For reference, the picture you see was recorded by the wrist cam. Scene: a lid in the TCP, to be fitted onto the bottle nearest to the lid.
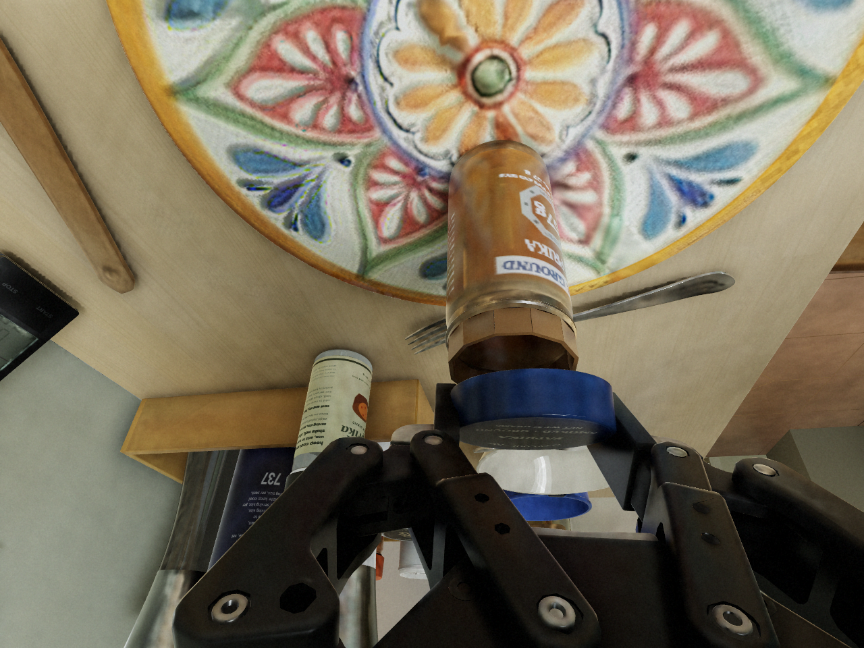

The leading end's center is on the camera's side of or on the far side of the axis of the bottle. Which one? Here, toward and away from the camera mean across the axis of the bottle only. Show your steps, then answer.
Leading end at x=529, y=394, bottle at x=512, y=369
Gap along the axis ≈ 11.6 mm
Pushed straight on, it lands at x=525, y=363
Its miss has a component of 5.6 px towards the camera
Scale that way ≈ 1.49 px/mm
Offset = 5.6 / 1.49 = 3.8 mm
So: camera's side
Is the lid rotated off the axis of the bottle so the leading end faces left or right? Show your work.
Leading end at x=529, y=394
10 mm back along its center line: x=530, y=424
If it were straight, that would be at x=531, y=422
The difference has a component of 1.1 px left
At about 3.25 px/mm, that's 1.1 / 3.25 = 0.3 mm
Its tail end leans asin(0.3 / 10) = 2° that way, so its leading end points right
So: right
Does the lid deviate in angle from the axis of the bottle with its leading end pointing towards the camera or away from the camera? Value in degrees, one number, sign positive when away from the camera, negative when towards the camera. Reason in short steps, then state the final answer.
If it were straight, the lid would be seen about 63° from end-on
It's seen about 74° from end-on
Its tail end leans 74 - 63 = 11° away from the camera, so its leading end points towards the camera
So: -11
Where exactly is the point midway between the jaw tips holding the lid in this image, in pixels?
x=519, y=409
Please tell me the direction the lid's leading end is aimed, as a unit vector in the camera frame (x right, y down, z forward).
[0.03, -0.91, 0.42]
